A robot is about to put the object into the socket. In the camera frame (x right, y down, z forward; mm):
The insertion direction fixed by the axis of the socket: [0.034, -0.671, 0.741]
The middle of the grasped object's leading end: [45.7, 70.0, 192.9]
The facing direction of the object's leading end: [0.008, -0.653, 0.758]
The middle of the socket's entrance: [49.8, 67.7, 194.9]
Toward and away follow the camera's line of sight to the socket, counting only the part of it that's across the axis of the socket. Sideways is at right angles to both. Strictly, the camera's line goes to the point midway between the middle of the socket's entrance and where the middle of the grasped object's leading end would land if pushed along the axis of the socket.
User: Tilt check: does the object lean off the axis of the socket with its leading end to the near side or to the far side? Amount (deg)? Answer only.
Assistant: 1 deg to the far side
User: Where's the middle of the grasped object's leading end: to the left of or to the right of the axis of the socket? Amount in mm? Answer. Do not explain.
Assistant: 4 mm left
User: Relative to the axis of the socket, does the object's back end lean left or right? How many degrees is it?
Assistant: 2 deg right
